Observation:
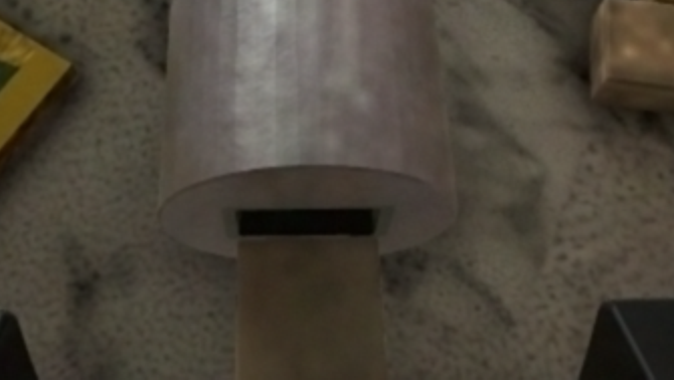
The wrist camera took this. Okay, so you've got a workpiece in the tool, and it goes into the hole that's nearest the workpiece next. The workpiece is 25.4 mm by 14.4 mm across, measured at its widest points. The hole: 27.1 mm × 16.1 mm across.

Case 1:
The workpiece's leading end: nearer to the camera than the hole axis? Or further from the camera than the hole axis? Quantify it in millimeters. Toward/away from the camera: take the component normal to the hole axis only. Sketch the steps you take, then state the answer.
Leading end at (308, 247), hole at (307, 222)
Gap along the axis ≈ 5.7 mm
Pushed straight in, it lands at (307, 218)
Its miss has a component of 4.5 px nearer to the camera
Scale that way ≈ 1.65 px/mm
Offset = 4.5 / 1.65 = 2.7 mm
Final answer: 2.7 mm nearer
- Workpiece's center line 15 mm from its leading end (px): (310, 331)
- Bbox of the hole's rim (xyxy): [234, 208, 381, 236]
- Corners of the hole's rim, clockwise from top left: (234, 210), (381, 208), (374, 234), (238, 236)
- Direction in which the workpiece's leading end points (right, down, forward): [-0.01, -0.85, 0.52]
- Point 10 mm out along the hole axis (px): (308, 275)
